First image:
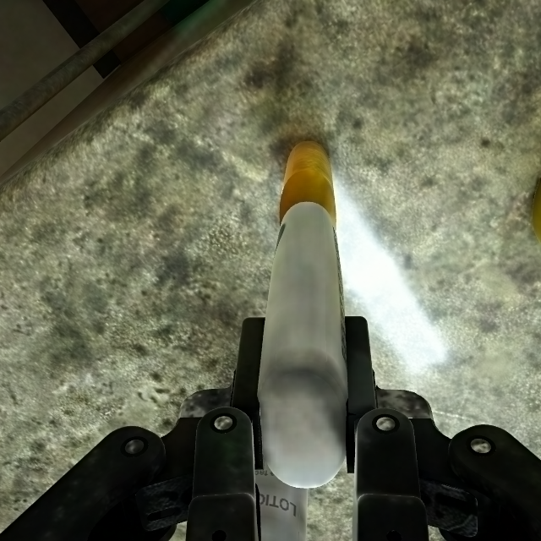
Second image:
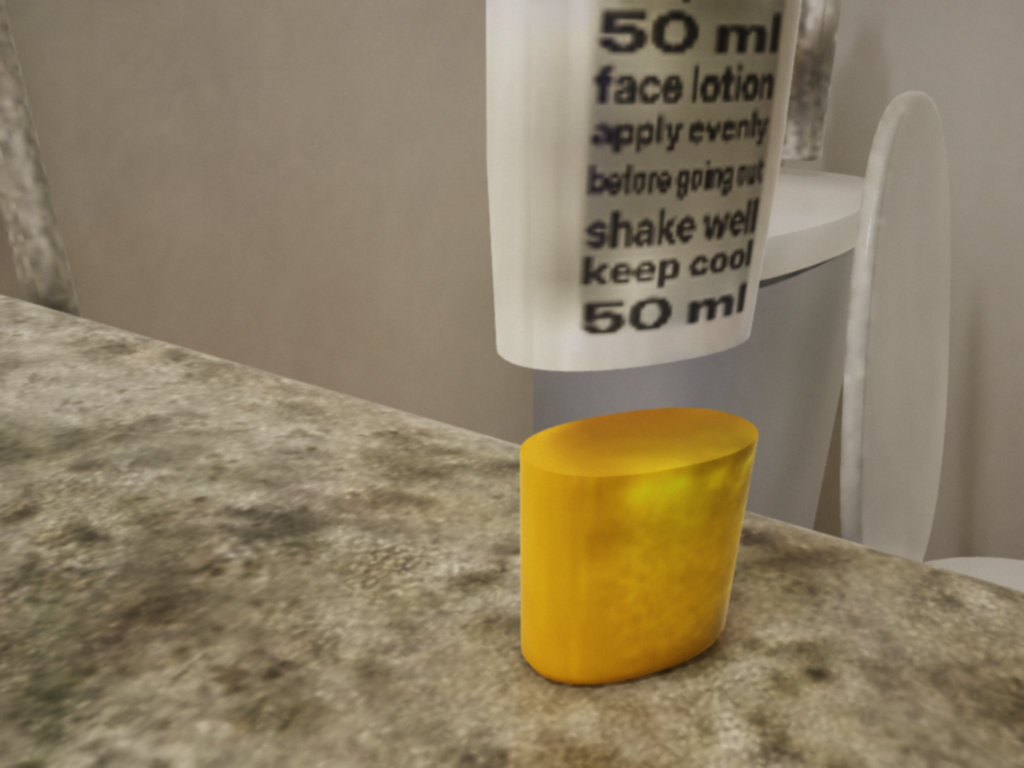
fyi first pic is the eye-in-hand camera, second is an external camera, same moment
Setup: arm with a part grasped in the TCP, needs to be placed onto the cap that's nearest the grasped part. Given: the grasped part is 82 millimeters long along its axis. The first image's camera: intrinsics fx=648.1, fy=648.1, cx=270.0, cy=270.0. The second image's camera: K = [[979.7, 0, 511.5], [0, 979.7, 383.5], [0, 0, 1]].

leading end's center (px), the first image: (308, 253)
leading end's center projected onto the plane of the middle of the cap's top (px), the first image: (308, 231)
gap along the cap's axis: 16 mm
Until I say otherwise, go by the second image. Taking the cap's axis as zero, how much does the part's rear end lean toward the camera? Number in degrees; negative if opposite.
0
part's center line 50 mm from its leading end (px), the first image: (305, 345)
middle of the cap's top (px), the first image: (307, 221)
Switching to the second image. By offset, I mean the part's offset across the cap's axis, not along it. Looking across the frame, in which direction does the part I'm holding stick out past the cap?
To the left.
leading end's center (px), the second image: (627, 339)
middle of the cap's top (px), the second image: (642, 439)
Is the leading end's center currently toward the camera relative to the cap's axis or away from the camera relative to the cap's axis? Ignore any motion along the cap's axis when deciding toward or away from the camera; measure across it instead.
toward
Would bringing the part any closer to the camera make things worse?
Yes
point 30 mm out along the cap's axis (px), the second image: (660, 238)
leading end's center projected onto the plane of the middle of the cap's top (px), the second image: (619, 444)
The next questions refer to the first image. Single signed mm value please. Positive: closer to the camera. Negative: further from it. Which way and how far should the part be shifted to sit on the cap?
4
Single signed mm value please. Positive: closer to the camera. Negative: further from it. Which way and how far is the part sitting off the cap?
-4
